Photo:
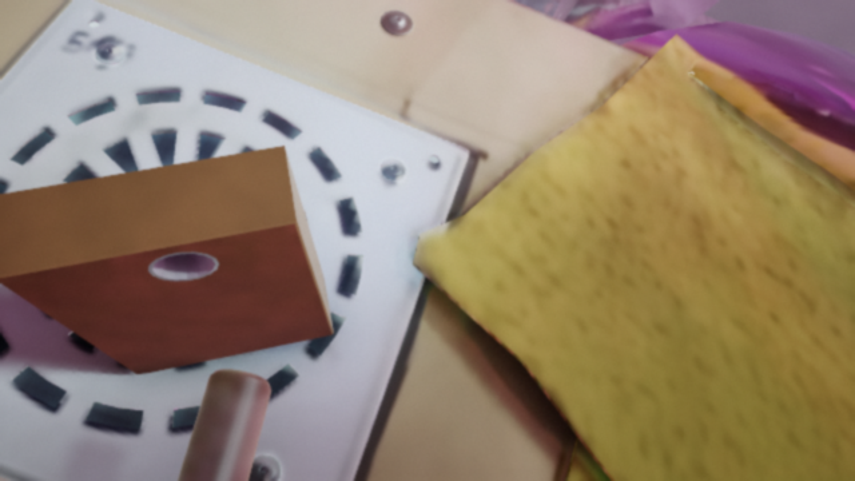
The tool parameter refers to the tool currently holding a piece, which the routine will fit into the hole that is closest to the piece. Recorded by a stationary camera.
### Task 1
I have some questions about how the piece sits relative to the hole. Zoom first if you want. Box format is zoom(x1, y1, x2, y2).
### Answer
zoom(60, 121, 420, 481)
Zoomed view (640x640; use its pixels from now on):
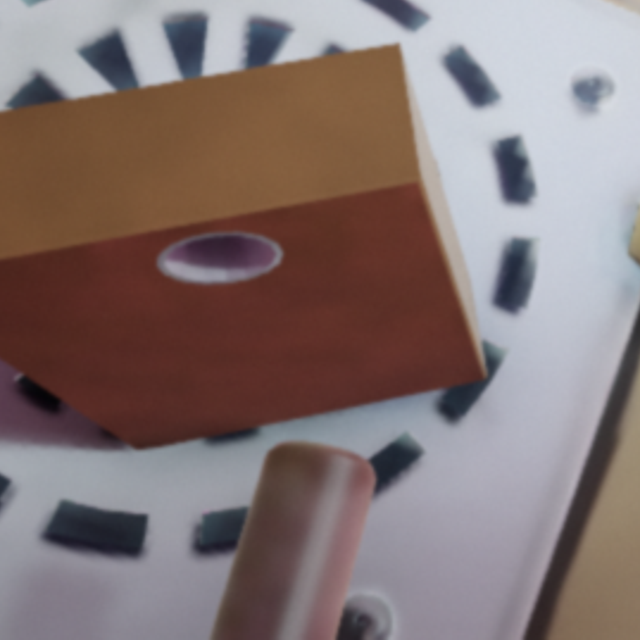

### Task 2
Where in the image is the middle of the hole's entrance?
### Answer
(221, 259)

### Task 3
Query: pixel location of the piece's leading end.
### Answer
(324, 457)

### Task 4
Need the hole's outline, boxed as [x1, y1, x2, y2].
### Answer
[165, 235, 274, 281]

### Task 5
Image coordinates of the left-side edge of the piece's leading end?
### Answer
(268, 446)

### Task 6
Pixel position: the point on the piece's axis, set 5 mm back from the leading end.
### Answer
(310, 506)

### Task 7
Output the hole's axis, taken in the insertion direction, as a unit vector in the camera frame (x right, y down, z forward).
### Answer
[-0.22, -0.88, 0.41]

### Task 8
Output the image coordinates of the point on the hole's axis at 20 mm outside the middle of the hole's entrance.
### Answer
(234, 429)

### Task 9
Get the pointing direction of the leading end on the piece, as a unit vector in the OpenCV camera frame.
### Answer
[0.13, -0.85, 0.50]

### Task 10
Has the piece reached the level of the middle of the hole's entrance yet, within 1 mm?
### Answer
no

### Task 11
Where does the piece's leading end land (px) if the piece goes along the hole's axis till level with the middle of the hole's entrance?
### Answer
(298, 225)

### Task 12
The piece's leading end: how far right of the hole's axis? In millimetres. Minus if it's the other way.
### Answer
8.5

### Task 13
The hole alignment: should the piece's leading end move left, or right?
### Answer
left

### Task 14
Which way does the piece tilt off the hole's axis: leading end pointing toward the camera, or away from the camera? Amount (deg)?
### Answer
0°

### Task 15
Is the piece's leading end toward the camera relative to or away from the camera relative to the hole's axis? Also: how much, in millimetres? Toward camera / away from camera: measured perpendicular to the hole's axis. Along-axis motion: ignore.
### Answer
toward, 6.7 mm
